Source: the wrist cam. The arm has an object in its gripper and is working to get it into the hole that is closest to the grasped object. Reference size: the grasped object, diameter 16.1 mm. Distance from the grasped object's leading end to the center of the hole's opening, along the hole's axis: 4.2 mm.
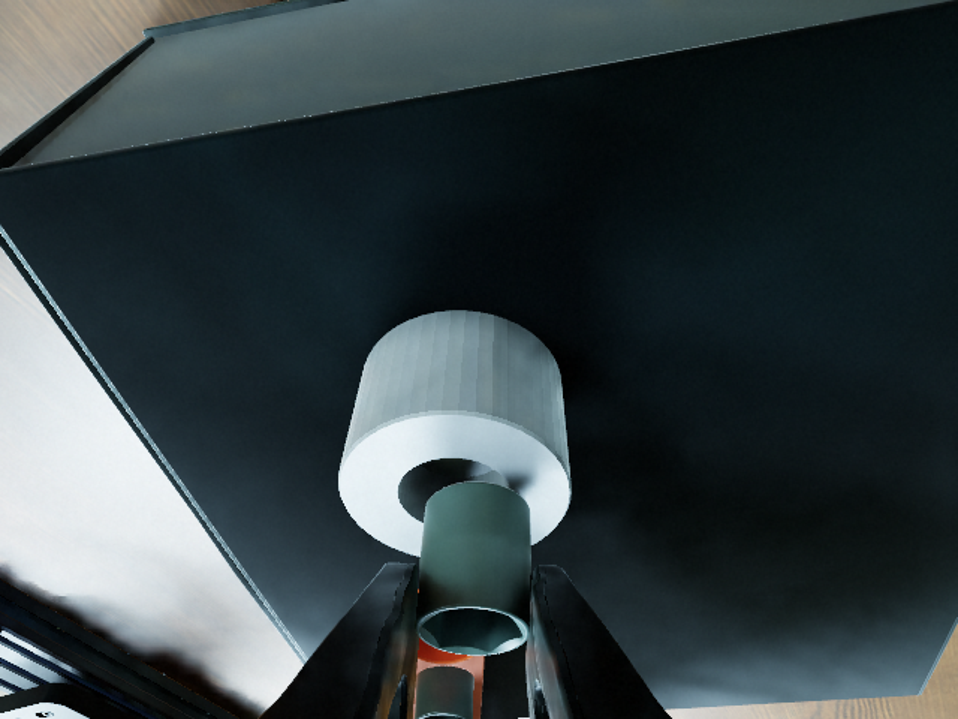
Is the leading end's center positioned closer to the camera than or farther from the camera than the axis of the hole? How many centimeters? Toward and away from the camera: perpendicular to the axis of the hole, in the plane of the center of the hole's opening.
0.24 cm closer
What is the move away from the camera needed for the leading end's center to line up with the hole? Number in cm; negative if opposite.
+0.24
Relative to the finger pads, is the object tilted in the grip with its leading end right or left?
right
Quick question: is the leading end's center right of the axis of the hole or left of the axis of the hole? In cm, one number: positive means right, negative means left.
+0.38
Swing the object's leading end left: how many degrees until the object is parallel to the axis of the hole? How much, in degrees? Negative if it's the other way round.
0
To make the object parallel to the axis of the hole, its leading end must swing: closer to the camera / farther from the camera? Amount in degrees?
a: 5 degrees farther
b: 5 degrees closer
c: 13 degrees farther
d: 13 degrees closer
a
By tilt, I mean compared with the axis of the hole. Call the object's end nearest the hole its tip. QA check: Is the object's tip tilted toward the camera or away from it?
The tip is tilted 5° toward the camera.
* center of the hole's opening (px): (454,496)
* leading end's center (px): (477,509)
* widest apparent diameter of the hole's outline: 114 px
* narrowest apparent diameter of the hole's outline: 72 px
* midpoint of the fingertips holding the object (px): (472,606)
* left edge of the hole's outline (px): (397,493)
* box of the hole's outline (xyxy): [397, 457, 511, 530]
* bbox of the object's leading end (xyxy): [425, 479, 529, 536]
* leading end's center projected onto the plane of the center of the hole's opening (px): (478,487)
